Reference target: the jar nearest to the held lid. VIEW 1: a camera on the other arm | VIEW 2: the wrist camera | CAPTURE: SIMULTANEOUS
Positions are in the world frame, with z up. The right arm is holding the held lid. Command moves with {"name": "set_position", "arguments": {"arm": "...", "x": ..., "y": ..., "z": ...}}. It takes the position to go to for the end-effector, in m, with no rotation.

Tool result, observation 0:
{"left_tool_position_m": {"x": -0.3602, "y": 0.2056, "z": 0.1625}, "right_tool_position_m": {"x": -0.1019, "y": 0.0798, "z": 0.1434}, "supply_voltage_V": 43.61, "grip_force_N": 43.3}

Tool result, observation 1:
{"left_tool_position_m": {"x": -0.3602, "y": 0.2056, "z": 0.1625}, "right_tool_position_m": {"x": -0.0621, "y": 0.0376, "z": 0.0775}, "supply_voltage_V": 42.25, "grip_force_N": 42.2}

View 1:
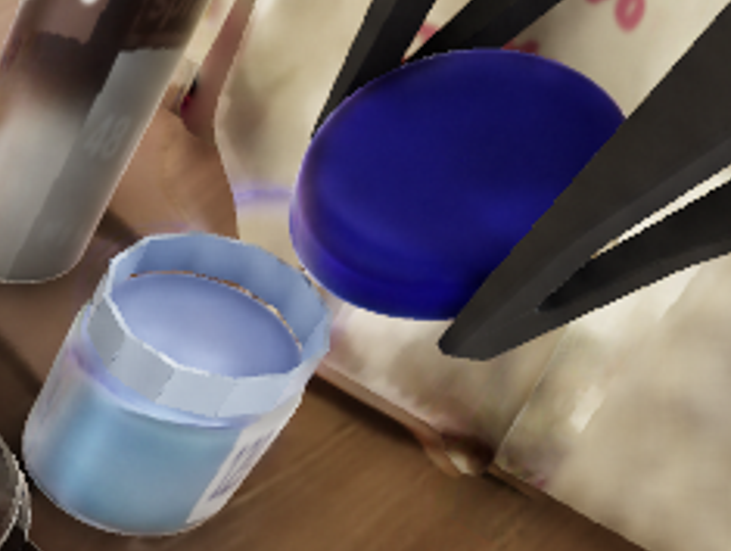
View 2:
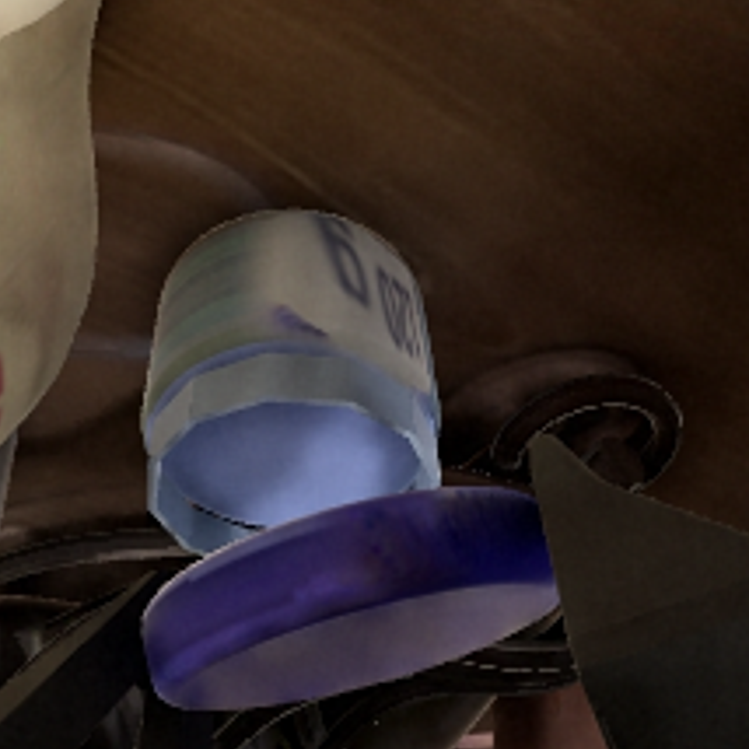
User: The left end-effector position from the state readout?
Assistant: {"x": -0.3602, "y": 0.2056, "z": 0.1625}
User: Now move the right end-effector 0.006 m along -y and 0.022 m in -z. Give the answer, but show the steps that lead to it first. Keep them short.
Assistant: Now at {"x": -0.0621, "y": 0.0376, "z": 0.0775}
Move by {"x": 0.0000, "y": -0.0060, "z": -0.0220}
x: -0.0621 + 0.0000 = -0.0621
y: 0.0376 - 0.0060 = 0.0316
z: 0.0775 - 0.0220 = 0.0555
Answer: {"name": "set_position", "arguments": {"arm": "right", "x": -0.0621, "y": 0.0316, "z": 0.0555}}
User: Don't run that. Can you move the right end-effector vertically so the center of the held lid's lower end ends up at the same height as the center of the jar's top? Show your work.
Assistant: Now at {"x": -0.0621, "y": 0.0376, "z": 0.0775}
Move by {"x": 0.0000, "y": 0.0000, "z": -0.0348}
x: -0.0621 + 0.0000 = -0.0621
y: 0.0376 + 0.0000 = 0.0376
z: 0.0775 - 0.0348 = 0.0427
Answer: {"name": "set_position", "arguments": {"arm": "right", "x": -0.0621, "y": 0.0376, "z": 0.0427}}
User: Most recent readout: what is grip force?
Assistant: 42.2 N
